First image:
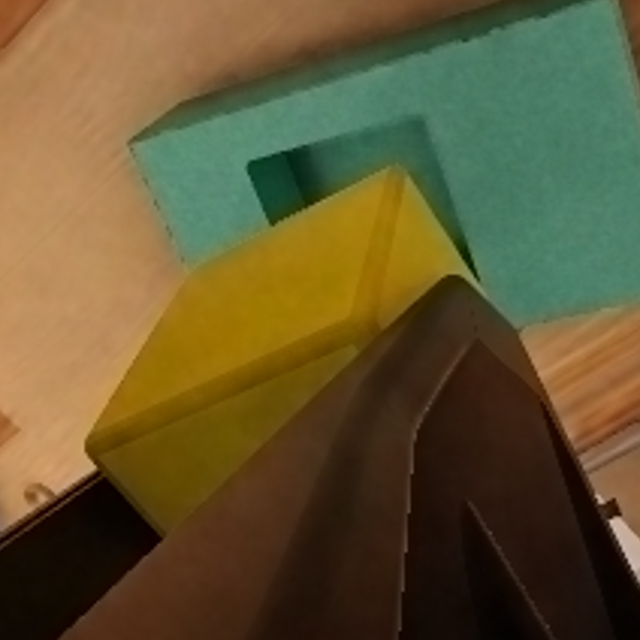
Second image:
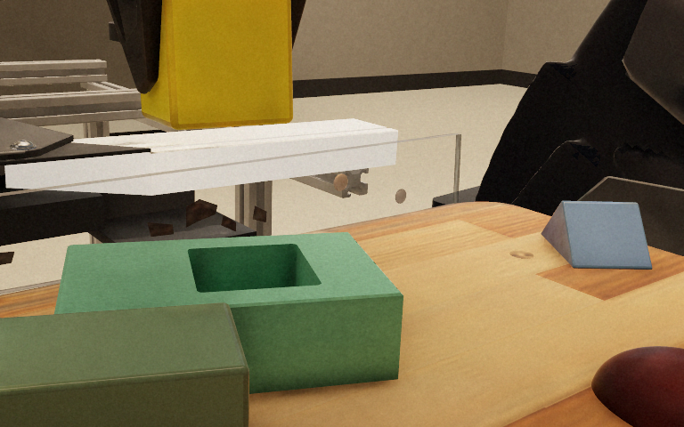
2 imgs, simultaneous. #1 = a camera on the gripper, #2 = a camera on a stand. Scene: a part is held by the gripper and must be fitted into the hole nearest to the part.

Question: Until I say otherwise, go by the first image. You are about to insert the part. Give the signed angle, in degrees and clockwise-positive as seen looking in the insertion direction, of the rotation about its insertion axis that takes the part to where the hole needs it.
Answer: +12°
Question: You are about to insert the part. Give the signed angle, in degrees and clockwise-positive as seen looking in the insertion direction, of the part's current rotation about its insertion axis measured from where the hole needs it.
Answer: -12°
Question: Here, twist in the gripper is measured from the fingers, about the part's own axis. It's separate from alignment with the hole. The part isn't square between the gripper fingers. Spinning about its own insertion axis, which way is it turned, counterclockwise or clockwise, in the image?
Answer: clockwise
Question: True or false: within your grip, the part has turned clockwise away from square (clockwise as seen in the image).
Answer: True
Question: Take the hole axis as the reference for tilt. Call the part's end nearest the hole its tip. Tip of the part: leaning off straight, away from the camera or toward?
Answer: Toward
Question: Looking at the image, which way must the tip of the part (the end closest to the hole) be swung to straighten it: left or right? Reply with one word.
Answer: right
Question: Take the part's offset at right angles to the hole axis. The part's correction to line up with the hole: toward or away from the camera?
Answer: Away
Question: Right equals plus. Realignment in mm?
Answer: -4.2 mm
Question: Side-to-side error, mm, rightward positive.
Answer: 4.2 mm
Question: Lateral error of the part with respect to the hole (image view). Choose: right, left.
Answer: Right
